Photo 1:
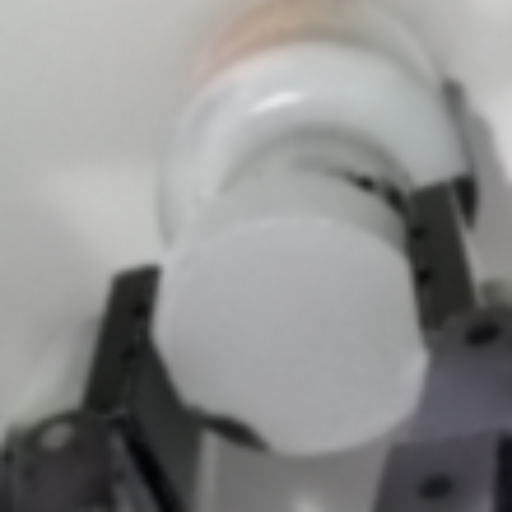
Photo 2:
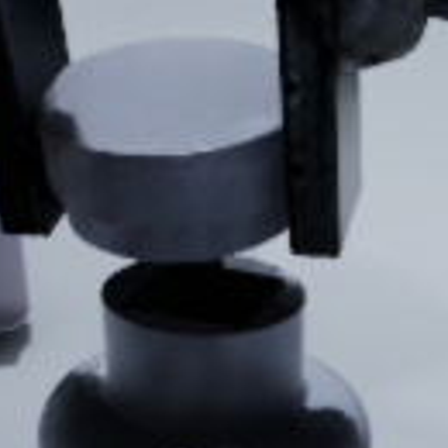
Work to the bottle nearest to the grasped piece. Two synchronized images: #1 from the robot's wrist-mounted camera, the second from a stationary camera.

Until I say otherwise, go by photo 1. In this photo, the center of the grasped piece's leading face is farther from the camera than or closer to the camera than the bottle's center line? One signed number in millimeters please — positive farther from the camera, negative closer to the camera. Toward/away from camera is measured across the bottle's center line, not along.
-0.3
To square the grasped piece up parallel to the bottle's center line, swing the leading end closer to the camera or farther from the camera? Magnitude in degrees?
Farther, 9 degrees
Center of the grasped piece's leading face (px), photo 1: (298,282)
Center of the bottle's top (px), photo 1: (318,251)
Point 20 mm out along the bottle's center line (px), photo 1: (319,301)
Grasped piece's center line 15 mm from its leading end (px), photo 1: (298,339)
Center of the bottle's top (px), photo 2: (204,291)
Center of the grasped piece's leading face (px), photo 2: (187,199)
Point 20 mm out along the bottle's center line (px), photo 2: (201,162)
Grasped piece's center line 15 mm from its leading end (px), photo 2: (175,101)
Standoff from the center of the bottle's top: 13.8 mm
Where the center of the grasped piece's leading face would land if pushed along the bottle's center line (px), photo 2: (189,286)
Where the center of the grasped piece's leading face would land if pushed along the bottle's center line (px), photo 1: (298,249)
